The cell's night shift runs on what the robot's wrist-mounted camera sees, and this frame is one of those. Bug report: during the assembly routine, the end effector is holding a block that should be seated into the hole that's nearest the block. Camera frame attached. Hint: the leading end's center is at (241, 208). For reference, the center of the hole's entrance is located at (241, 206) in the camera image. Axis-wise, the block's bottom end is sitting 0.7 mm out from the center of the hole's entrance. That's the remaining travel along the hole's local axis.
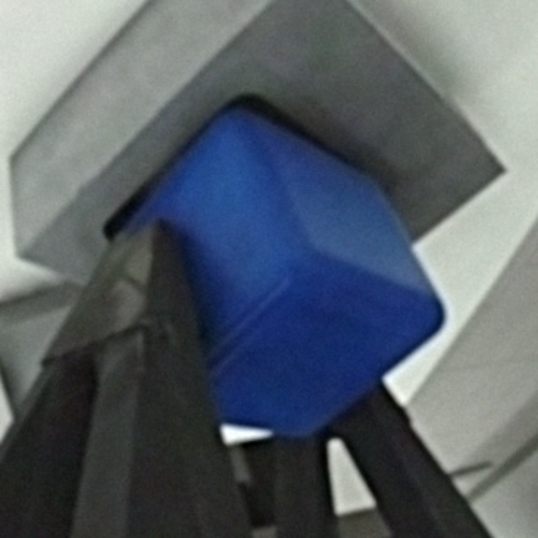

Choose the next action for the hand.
Twist the block 6 deg clockwise, as seen from its rear end. Then guide it straight in.
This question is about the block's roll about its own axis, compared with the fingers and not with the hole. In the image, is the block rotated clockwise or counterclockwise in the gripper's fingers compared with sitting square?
counterclockwise
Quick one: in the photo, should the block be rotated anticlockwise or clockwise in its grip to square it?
It should be rotated clockwise in its grip.
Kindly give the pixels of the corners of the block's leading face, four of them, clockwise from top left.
(227, 98), (370, 175), (251, 291), (106, 244)
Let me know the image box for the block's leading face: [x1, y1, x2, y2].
[106, 98, 370, 291]
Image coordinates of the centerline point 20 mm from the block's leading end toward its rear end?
(271, 285)
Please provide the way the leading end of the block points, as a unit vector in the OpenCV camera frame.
[-0.27, -0.73, 0.63]
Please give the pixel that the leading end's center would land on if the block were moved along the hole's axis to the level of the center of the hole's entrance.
(240, 205)
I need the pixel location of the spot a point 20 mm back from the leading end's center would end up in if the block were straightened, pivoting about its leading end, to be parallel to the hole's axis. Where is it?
(272, 286)
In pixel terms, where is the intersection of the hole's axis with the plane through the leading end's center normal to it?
(242, 209)
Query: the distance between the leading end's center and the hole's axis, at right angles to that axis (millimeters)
0.3
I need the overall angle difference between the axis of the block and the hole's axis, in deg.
1
